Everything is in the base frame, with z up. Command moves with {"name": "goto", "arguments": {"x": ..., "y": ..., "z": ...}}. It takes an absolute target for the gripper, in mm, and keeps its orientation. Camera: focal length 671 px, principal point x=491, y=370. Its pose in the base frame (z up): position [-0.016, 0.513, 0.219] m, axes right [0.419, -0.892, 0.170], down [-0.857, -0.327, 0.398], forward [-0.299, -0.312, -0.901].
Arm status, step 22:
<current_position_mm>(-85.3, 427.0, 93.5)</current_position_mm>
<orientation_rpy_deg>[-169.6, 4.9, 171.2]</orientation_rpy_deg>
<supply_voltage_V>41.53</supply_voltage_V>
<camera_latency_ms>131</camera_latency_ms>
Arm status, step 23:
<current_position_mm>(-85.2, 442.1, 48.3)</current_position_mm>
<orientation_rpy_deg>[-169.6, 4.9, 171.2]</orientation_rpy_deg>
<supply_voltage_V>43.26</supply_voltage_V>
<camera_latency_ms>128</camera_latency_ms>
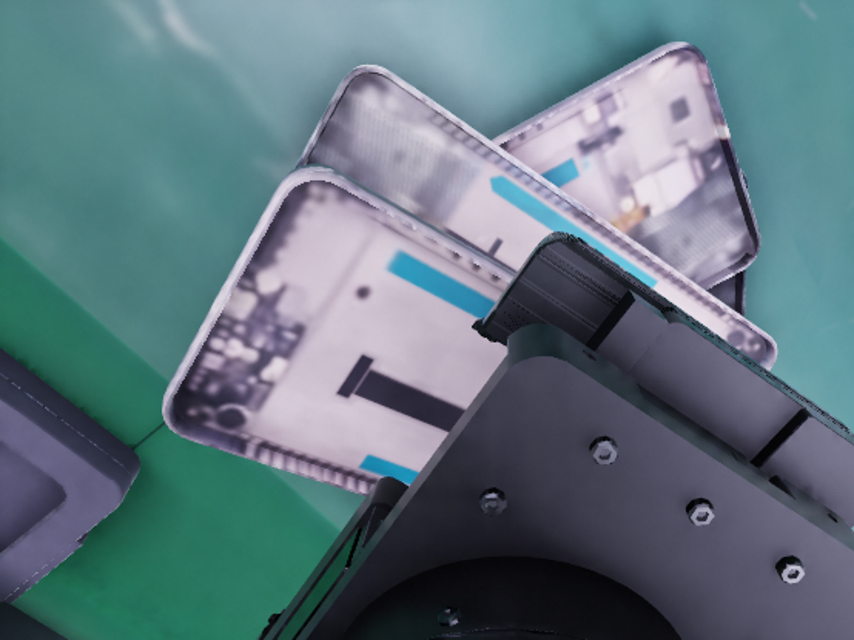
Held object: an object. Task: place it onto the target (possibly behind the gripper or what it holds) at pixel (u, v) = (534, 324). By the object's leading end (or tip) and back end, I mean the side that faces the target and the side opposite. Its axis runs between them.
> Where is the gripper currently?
(-85.2, 442.1, 48.3)

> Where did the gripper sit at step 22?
(-85.3, 427.0, 93.5)

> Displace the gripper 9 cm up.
{"name": "goto", "arguments": {"x": -85.2, "y": 442.1, "z": 138.3}}

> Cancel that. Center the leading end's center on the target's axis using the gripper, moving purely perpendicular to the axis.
{"name": "goto", "arguments": {"x": -62.3, "y": 436.3, "z": 48.3}}
